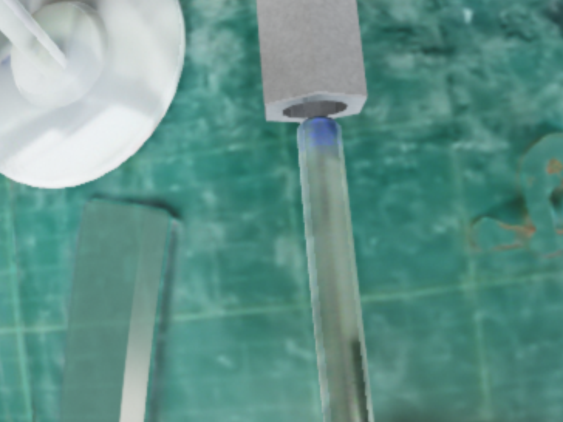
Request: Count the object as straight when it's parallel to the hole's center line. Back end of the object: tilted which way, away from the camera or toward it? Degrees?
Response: Toward the camera, 14°

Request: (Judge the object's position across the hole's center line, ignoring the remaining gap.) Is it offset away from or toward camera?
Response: Toward
